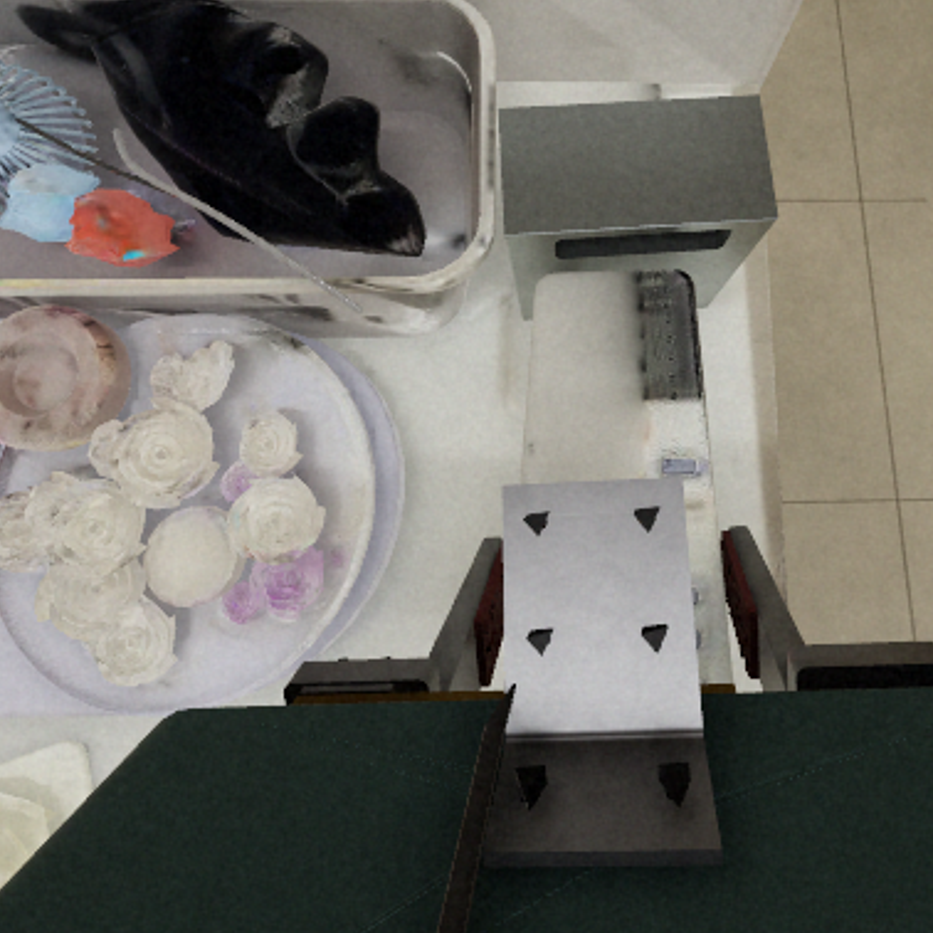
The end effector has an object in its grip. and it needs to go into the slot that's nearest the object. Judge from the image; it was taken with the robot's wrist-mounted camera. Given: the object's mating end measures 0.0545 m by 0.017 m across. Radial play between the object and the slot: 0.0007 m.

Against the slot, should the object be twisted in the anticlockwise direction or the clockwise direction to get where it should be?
clockwise
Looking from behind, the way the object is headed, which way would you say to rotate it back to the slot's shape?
Clockwise.
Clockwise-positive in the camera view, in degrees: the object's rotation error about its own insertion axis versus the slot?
-6°
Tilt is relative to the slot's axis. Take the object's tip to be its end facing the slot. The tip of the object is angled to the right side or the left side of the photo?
It is angled to the right side.
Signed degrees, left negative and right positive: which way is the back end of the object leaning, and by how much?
-3°
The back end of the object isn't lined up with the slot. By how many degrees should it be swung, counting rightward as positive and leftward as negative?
+3°
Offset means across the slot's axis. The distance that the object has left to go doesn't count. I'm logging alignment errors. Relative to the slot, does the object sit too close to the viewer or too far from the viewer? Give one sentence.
It sits too far from the viewer.
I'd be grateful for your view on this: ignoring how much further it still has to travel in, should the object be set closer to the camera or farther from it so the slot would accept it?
closer
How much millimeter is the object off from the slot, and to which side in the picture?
10 mm to the left
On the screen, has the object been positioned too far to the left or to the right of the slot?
It has been positioned too far to the left.
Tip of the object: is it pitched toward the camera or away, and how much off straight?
Away, 19°
